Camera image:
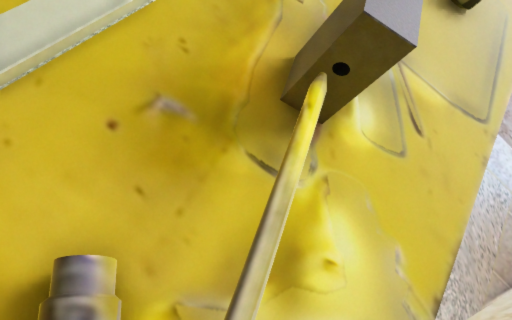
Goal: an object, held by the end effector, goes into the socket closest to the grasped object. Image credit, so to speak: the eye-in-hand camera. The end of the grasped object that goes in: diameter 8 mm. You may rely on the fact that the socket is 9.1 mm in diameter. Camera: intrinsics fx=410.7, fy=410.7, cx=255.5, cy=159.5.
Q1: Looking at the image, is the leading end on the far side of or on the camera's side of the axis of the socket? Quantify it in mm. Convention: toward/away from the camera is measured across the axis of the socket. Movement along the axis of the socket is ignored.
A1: 7.9 mm to the camera's side

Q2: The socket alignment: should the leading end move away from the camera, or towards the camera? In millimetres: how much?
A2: 7.9 mm away

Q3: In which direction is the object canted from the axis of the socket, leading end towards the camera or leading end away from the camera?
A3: Away
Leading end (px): x=322, y=75
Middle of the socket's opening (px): x=341, y=69
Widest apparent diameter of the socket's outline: 18 px
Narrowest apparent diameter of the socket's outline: 14 px
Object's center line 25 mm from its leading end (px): x=311, y=107
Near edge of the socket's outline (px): x=343, y=62
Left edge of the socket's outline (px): x=332, y=66
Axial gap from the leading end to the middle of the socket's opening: 15.6 mm
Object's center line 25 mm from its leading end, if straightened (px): x=311, y=114
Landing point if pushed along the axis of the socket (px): x=329, y=53
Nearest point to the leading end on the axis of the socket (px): x=335, y=91
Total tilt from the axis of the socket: 10°
